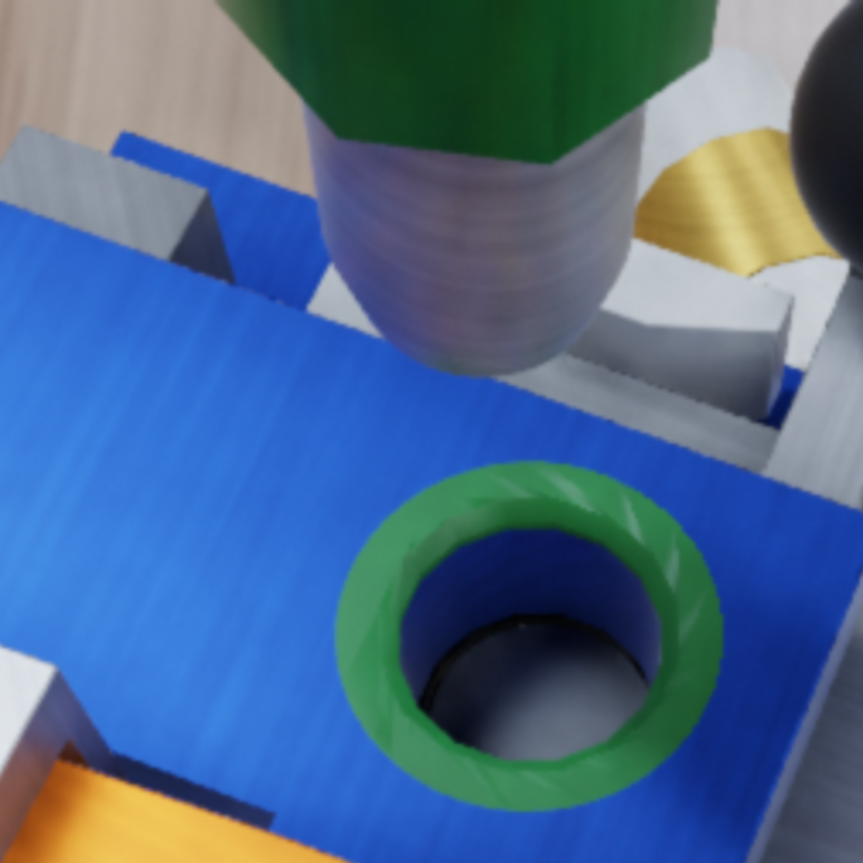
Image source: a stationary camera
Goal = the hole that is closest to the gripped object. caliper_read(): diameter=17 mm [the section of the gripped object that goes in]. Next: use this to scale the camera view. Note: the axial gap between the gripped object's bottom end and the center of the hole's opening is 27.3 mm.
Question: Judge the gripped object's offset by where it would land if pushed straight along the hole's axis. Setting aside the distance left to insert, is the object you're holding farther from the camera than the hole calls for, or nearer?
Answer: Farther

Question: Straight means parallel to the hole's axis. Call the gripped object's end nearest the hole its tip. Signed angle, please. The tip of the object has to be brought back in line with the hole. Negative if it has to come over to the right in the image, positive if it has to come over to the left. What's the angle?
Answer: -3°

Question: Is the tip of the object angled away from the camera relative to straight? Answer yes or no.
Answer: yes

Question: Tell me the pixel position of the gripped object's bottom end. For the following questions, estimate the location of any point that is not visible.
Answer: [479, 267]

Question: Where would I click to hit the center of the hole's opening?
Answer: [529, 631]

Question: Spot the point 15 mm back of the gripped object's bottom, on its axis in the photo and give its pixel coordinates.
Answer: [474, 80]

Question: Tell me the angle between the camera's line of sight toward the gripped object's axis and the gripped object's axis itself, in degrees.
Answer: 35 degrees

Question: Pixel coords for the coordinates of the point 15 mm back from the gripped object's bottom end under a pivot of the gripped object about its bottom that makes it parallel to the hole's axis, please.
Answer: [458, 65]

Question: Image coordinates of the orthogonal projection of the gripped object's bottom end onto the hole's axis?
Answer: [508, 400]
